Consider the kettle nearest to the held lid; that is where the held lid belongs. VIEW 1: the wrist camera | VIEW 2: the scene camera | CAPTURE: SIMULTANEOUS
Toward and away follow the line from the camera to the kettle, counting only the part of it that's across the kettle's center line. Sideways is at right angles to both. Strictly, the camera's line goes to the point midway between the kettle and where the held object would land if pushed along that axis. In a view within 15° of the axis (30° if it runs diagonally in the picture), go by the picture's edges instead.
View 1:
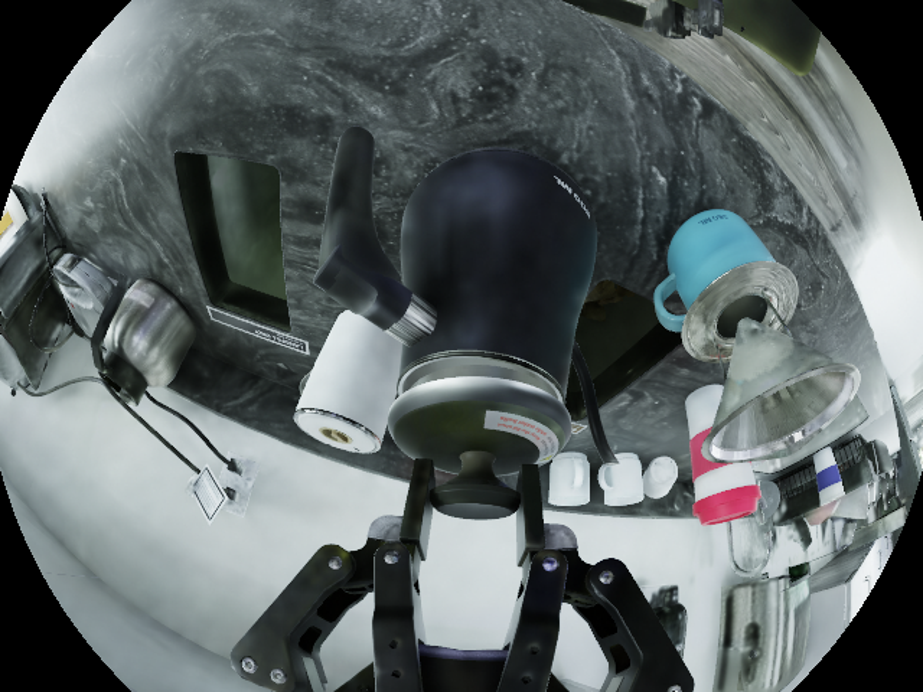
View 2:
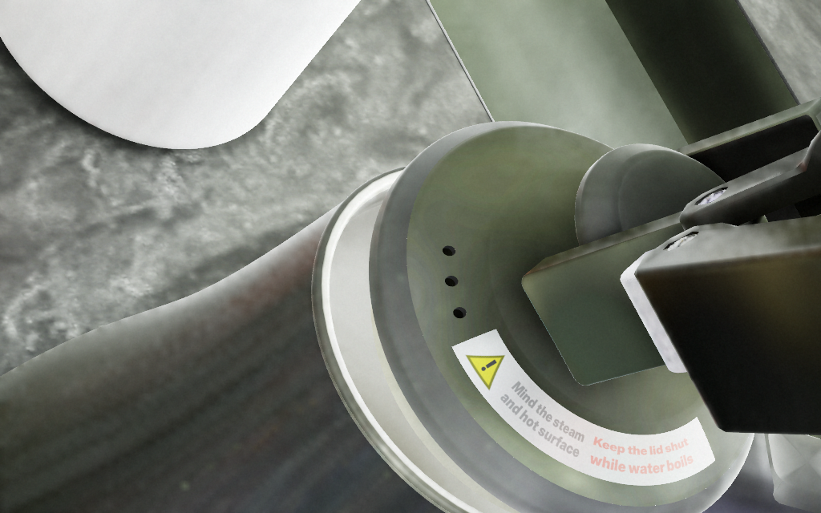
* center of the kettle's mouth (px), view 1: (479, 406)
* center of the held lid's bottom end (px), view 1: (480, 410)
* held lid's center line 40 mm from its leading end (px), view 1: (475, 494)
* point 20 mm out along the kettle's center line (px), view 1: (474, 445)
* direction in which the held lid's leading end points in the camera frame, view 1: [0.07, -0.74, 0.67]
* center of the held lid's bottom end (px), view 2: (534, 351)
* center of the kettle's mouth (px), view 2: (510, 345)
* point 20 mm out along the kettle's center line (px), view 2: (571, 290)
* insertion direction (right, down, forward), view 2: [-0.51, 0.52, 0.69]
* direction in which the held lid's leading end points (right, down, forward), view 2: [-0.50, 0.45, 0.74]
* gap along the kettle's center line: 4.1 mm
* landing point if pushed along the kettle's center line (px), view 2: (522, 362)
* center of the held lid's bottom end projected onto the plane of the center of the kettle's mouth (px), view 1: (481, 403)

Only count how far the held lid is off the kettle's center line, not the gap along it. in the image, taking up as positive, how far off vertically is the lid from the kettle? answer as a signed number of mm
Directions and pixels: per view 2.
-3.6 mm

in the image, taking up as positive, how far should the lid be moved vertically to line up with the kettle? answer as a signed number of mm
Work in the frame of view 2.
+3.6 mm

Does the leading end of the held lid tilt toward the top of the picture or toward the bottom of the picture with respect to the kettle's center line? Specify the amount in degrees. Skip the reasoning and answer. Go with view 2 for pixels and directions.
up, 3 degrees

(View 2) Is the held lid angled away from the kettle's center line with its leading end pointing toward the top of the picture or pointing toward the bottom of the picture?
up

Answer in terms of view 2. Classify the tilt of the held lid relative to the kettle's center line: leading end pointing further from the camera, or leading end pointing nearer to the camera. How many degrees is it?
further, 4 degrees

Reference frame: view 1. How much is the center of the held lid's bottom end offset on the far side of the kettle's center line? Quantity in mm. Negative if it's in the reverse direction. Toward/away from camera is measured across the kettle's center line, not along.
-3.7

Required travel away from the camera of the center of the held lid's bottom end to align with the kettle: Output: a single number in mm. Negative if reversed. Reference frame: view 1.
+3.7

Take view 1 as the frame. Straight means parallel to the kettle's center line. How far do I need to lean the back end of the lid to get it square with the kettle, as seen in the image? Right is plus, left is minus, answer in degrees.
-4°

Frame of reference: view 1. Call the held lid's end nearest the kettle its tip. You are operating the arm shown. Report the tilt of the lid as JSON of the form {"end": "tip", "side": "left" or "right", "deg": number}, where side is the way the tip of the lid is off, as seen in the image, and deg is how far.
{"end": "tip", "side": "left", "deg": 4}
